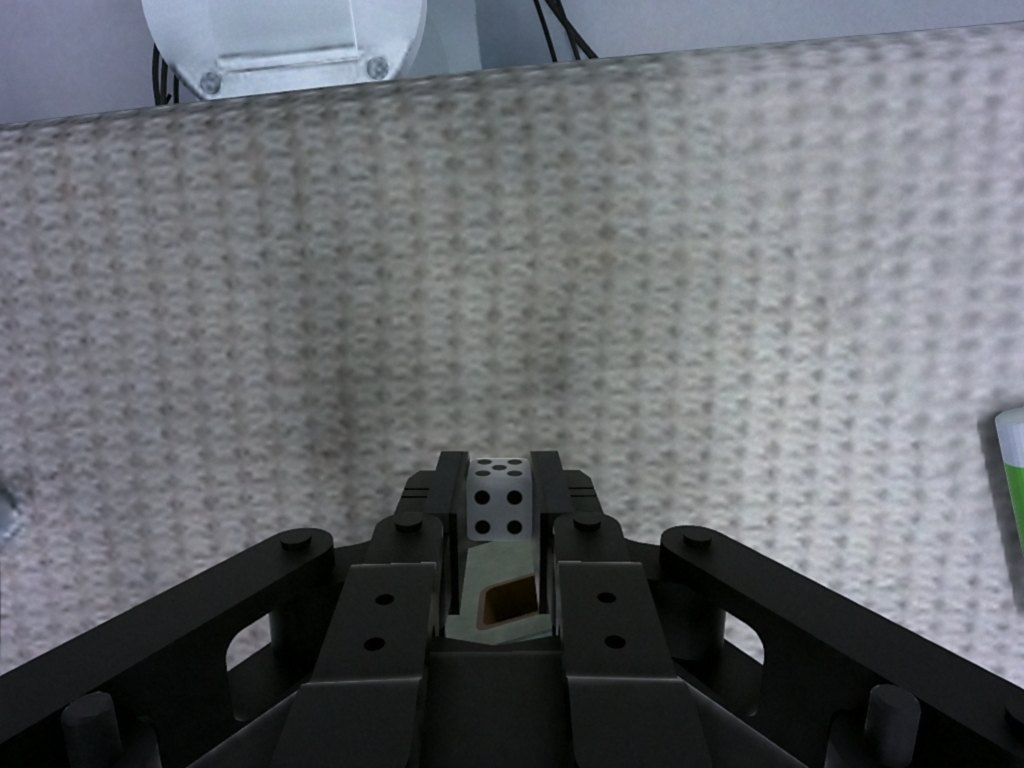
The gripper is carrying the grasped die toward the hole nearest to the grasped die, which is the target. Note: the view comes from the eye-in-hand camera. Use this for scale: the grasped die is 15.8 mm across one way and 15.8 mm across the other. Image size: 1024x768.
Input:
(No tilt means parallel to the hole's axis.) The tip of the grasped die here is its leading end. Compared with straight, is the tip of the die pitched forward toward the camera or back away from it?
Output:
The tip is pitched back away from the camera.
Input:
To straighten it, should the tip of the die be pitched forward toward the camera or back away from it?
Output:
The tip should be pitched forward toward the camera.
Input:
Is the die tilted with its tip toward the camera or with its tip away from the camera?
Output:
It's tilted 8° with its tip away from the camera.
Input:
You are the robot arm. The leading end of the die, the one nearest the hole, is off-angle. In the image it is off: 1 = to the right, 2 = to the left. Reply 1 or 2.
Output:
2
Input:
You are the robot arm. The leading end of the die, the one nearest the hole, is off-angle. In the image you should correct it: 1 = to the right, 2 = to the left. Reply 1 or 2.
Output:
1
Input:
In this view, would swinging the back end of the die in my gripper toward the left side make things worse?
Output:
No
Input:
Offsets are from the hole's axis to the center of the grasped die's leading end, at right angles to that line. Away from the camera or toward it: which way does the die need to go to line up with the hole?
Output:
away
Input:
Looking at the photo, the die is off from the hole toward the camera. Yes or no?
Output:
Yes
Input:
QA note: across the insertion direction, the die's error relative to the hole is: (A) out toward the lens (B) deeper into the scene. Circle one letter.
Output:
A
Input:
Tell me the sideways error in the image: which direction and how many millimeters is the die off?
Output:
Right, 1 mm
